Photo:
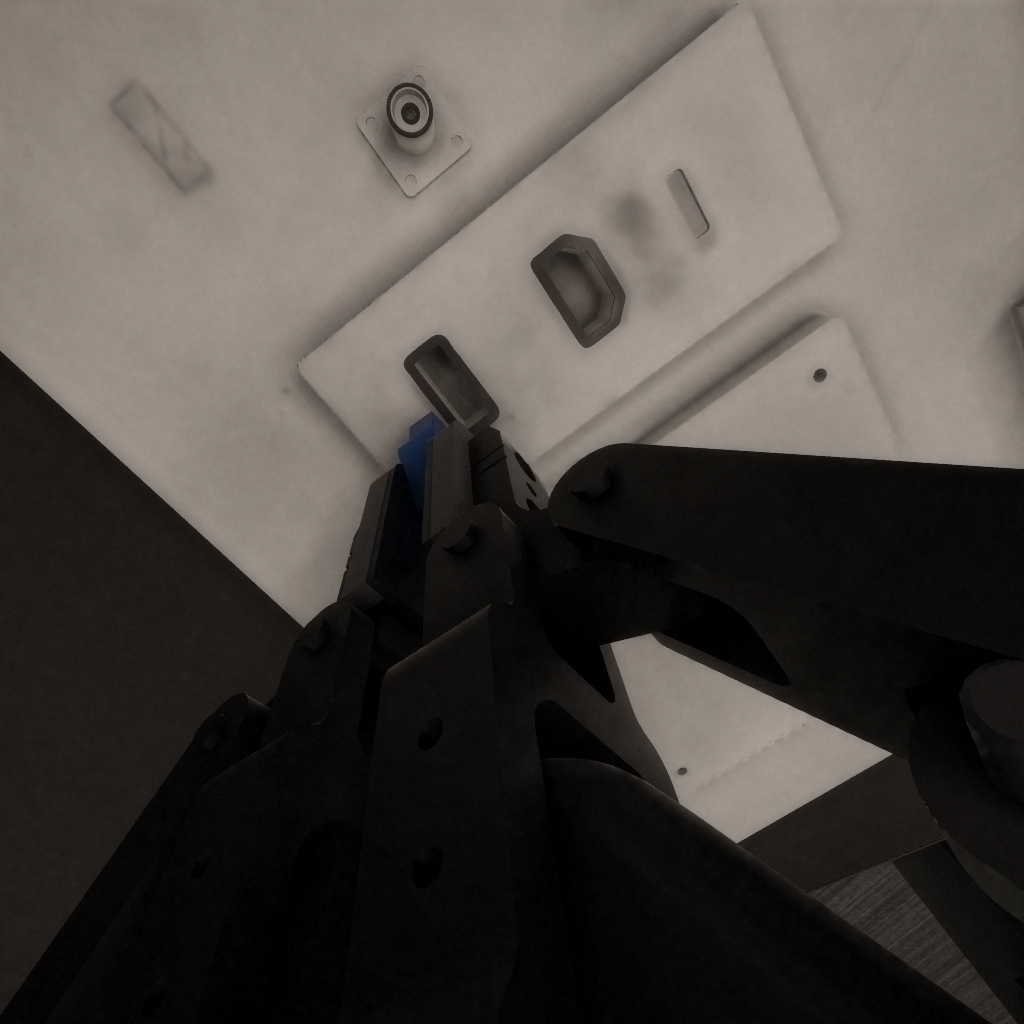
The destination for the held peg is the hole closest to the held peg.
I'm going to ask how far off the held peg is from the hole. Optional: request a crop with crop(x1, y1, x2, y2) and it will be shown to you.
crop(320, 230, 610, 520)
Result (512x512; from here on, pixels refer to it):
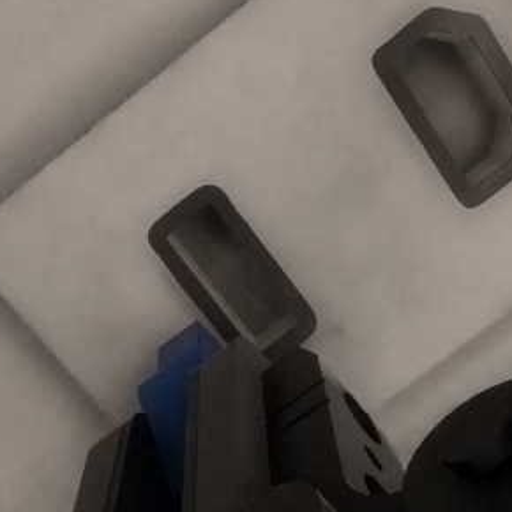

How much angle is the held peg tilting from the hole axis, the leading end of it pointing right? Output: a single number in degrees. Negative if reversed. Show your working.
Leading end at (223, 382)
10 mm back along its center line: (226, 422)
If it were straight, that would be at (222, 403)
The difference has a component of 3.1 px right
At about 8.29 px/mm, that's 3.1 / 8.29 = 0.4 mm
Its tail end leans asin(0.4 / 10) = 2° that way, so its leading end points left
So: -2

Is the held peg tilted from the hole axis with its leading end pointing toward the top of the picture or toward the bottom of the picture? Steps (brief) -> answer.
Leading end at (223, 382)
10 mm back along its center line: (226, 422)
If it were straight, that would be at (222, 403)
The difference has a component of 20.4 px toward the bottom of the picture
At about 7.94 px/mm, that's 20.4 / 7.94 = 2.6 mm
Its tail end leans asin(2.6 / 10) = 15° that way, so its leading end points toward the top of the picture
So: up

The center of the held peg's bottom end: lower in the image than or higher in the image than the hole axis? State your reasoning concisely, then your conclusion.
Leading end at (223, 382), hole at (234, 281)
Gap along the axis ≈ 5.2 mm
Pushed straight in, it lands at (223, 372)
Its miss has a component of 90.9 px toward the bottom of the picture
Scale that way ≈ 7.49 px/mm
Offset = 90.9 / 7.49 = 12.1 mm
So: lower

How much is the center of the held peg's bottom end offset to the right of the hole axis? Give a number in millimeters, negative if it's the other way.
-1.9

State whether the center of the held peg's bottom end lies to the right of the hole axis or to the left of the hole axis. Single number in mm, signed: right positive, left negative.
-1.9

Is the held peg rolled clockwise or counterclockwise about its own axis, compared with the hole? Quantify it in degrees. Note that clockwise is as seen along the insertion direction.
counterclockwise, 1 degree

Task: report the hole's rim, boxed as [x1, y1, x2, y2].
[164, 201, 301, 356]

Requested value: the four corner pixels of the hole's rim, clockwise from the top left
(164, 237), (210, 201), (301, 322), (257, 356)

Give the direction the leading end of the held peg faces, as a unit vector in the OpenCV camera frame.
[-0.14, -0.59, 0.79]
